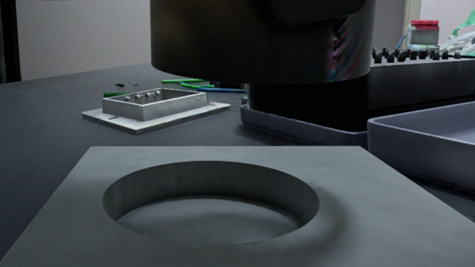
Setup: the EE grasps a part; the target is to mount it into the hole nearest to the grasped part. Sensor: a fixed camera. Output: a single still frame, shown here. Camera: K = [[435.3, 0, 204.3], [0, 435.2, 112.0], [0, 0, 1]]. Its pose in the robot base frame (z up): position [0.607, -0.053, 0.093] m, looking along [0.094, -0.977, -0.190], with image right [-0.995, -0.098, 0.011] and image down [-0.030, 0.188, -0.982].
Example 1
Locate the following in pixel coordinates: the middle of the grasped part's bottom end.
[258, 62]
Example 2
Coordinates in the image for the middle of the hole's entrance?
[211, 192]
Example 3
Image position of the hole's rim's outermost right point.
[320, 196]
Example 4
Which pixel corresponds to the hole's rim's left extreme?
[105, 188]
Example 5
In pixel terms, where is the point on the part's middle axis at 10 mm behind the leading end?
[260, 13]
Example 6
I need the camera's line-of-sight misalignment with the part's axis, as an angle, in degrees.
81
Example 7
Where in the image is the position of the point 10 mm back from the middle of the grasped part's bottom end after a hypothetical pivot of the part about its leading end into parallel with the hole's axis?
[259, 13]
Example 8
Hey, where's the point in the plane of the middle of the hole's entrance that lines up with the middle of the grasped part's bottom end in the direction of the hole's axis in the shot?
[253, 191]
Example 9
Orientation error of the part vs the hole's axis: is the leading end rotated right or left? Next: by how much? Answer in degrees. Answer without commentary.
0°
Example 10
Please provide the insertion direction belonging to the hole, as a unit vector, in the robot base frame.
[0.00, 0.00, -1.00]
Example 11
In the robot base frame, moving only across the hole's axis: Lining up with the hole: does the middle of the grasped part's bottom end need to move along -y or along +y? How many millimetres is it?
2.1 mm +y
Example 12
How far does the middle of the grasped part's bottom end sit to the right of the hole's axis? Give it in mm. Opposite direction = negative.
9.5
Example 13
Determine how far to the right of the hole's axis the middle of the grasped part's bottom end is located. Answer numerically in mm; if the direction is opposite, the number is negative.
9.5
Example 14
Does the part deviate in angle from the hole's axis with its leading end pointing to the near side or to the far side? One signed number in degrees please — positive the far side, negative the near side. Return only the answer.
5
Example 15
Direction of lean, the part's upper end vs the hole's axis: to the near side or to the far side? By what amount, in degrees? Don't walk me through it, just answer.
5° to the near side
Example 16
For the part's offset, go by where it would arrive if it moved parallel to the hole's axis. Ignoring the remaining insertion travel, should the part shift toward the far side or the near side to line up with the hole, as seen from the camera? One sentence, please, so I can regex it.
It should shift toward the near side.
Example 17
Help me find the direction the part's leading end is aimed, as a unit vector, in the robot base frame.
[0.01, -0.08, -1.00]
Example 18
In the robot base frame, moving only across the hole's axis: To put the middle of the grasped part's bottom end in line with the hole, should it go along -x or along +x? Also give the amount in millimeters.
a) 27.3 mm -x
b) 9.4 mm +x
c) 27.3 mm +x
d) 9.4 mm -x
b
